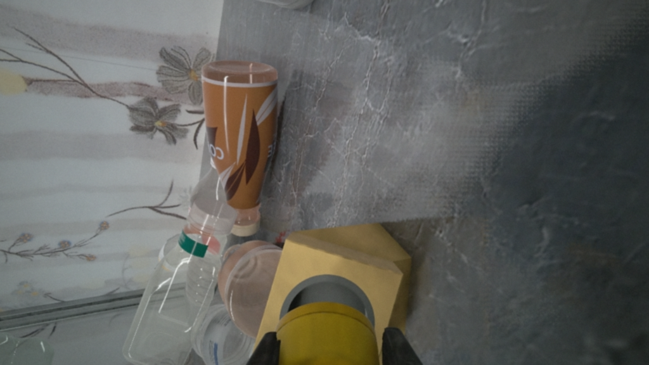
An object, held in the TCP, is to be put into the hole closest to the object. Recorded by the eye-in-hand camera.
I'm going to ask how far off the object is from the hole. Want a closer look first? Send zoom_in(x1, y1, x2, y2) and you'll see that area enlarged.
zoom_in(210, 135, 440, 365)
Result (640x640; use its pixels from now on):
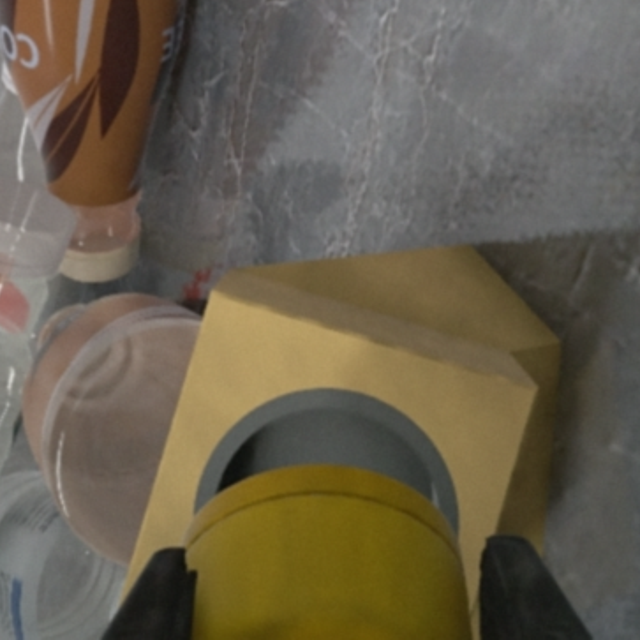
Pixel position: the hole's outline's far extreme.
[322, 636]
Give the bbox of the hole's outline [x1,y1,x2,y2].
[212, 407, 439, 636]
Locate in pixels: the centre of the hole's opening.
[325, 521]
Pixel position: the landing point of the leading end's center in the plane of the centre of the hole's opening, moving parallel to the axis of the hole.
[323, 454]
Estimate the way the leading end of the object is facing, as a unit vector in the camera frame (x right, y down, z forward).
[0.00, -0.43, 0.90]
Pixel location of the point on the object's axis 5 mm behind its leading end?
[319, 609]
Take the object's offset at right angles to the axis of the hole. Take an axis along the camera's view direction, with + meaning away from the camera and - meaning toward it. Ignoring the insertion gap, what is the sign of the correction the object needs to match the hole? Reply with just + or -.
+
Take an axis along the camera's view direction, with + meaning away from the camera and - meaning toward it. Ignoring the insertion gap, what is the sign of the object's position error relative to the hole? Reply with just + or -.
-
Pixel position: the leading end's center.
[319, 567]
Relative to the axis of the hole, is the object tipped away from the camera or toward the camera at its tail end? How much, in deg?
Away, 26.5°
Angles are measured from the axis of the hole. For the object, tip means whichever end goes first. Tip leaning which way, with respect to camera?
Toward the camera.
